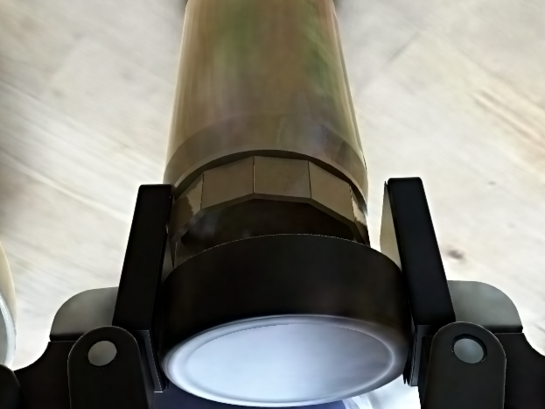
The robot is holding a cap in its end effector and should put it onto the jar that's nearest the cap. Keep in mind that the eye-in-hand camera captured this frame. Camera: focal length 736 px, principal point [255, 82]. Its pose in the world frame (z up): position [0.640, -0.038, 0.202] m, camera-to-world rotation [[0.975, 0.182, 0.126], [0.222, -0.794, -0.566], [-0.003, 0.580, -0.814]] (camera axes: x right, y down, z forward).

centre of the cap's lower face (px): [283, 292]
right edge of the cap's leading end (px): [404, 286]
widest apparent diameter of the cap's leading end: 243 px
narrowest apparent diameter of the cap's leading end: 114 px
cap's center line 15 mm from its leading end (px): [287, 367]
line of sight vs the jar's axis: 50 degrees
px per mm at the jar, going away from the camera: 3.3
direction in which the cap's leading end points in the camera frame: [-0.03, -0.73, 0.68]
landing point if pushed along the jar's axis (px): [282, 268]
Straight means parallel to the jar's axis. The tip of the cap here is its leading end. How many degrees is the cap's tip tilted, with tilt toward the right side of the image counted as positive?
-2°
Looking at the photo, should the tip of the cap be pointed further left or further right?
It should be pointed further right.
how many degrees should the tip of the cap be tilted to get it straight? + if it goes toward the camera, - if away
-12°
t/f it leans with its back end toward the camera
false
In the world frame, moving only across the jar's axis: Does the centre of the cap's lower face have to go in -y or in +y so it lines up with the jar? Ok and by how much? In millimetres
-y, 0.7 mm
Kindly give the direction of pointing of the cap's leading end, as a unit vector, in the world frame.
[-0.08, 0.19, -0.98]
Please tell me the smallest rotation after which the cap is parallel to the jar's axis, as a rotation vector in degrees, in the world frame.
[-11, -5, 0]
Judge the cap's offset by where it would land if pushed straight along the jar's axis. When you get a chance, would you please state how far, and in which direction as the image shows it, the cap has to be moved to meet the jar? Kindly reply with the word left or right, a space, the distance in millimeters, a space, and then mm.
left 3.1 mm
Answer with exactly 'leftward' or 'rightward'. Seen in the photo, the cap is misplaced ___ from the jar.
rightward
